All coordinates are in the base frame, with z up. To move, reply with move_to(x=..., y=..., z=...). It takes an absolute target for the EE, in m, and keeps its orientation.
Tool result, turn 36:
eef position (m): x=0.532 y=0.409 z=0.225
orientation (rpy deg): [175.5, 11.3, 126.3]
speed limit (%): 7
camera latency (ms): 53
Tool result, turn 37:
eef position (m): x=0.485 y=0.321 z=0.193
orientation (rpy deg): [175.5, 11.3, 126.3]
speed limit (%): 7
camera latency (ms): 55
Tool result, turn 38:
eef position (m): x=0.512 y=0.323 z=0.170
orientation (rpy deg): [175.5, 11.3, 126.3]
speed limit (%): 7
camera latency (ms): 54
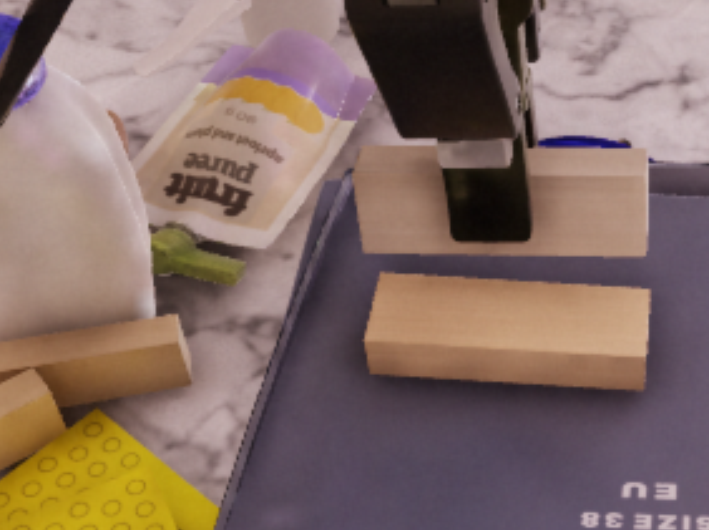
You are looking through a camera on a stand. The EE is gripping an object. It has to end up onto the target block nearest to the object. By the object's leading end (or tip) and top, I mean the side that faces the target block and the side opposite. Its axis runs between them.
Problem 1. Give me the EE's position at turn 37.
x=0.485 y=0.321 z=0.193

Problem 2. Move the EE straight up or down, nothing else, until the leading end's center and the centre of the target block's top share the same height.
move_to(x=0.512, y=0.323, z=0.154)
